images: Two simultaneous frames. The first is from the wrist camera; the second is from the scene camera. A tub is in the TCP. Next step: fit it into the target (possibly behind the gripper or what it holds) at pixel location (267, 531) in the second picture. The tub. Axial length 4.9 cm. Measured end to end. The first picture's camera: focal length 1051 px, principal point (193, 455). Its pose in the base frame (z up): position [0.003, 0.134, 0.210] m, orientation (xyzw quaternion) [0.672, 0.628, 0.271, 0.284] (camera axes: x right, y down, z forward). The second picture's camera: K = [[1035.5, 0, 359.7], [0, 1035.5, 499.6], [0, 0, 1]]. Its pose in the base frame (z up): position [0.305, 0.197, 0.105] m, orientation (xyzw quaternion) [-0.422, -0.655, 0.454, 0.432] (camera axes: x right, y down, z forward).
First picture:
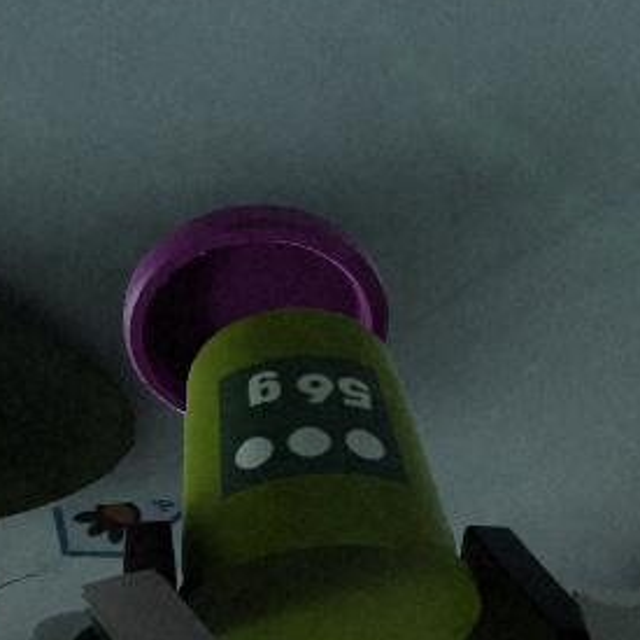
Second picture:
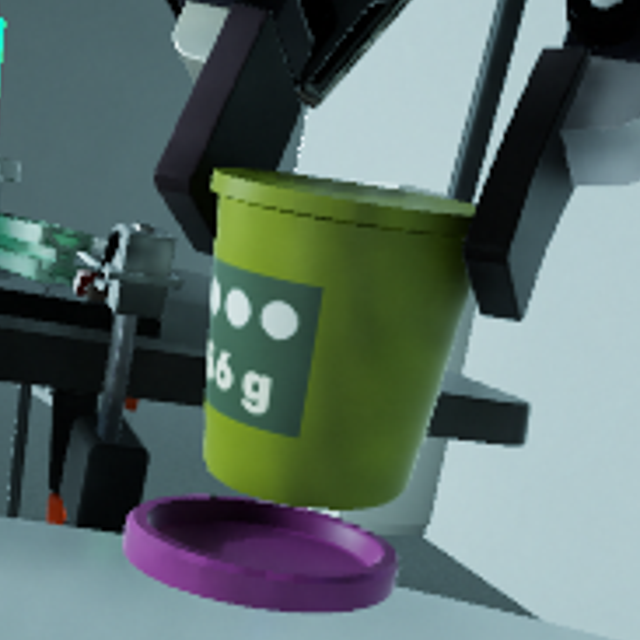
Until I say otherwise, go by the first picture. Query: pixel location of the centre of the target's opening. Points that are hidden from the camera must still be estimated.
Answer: (256, 336)

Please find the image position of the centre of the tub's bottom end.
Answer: (289, 377)

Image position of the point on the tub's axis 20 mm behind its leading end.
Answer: (298, 467)

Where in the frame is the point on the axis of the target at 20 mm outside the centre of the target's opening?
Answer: (262, 410)

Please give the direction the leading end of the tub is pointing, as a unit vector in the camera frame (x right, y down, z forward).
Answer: [-0.02, -0.81, 0.59]

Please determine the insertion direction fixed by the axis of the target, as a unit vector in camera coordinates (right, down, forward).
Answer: [-0.01, -0.72, 0.69]

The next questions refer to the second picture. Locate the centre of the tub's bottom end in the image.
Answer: (306, 472)

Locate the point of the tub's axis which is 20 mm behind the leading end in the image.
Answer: (321, 364)

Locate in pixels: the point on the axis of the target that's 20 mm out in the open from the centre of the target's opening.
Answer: (285, 424)

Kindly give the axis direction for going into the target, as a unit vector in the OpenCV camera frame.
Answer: [-0.18, 0.96, 0.21]

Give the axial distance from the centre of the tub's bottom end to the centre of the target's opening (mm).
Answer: 12.3

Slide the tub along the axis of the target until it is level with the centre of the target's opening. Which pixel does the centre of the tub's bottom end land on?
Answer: (295, 537)

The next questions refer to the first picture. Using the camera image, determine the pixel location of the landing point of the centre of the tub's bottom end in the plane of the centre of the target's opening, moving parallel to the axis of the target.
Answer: (284, 333)

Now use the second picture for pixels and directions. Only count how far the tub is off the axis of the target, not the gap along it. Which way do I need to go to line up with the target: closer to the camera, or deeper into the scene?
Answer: Deeper into the scene.

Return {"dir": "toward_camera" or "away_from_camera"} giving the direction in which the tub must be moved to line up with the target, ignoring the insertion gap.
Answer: {"dir": "away_from_camera"}

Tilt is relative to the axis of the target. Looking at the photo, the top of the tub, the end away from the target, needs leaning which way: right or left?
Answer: right

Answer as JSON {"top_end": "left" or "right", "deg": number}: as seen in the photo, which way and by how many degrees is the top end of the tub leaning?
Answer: {"top_end": "left", "deg": 2}

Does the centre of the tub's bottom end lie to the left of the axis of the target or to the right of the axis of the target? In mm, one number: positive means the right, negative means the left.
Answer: 5.2

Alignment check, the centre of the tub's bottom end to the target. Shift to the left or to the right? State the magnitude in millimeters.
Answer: 5.2 mm left

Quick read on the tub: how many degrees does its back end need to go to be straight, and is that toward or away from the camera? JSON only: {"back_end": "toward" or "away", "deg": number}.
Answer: {"back_end": "away", "deg": 7}

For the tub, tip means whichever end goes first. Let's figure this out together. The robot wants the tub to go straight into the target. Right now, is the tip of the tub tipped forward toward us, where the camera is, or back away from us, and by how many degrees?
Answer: Back away from us, 7 degrees.
